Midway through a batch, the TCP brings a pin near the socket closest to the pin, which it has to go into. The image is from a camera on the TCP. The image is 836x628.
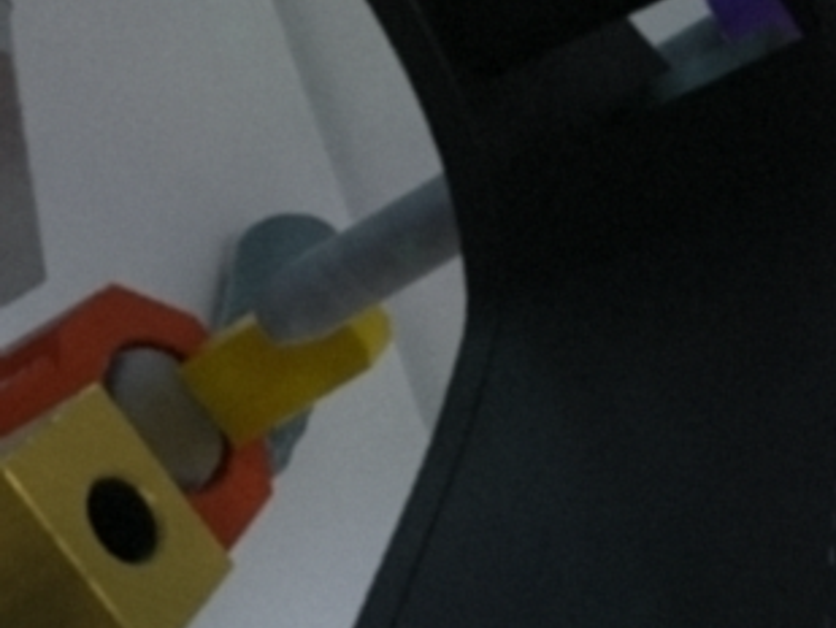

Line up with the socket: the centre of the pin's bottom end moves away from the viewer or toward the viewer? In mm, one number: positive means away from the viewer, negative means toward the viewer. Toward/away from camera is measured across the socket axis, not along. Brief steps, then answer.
Leading end at (266, 323), socket at (125, 518)
Gap along the axis ≈ 21.6 mm
Pushed straight in, it lands at (76, 439)
Its miss has a component of 0.1 px toward the viewer
Scale that way ≈ 6.82 px/mm
Offset = 0.1 / 6.82 = 0.0 mm
Answer: 0.0

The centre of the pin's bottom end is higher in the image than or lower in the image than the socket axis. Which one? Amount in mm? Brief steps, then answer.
Leading end at (266, 323), socket at (125, 518)
Gap along the axis ≈ 21.6 mm
Pushed straight in, it lands at (76, 439)
Its miss has a component of 93.3 px toward the top of the picture
Scale that way ≈ 10.27 px/mm
Offset = 93.3 / 10.27 = 9.1 mm
Answer: 9.1 mm higher

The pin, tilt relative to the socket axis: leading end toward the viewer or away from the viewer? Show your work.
If it were straight, the pin would be seen about 62° from end-on
It's seen about 70° from end-on
Its back end leans 70 - 62 = 8° away from the viewer, so its leading end points toward the viewer
Answer: toward
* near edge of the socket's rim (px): (99, 535)
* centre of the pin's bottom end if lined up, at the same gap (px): (315, 403)
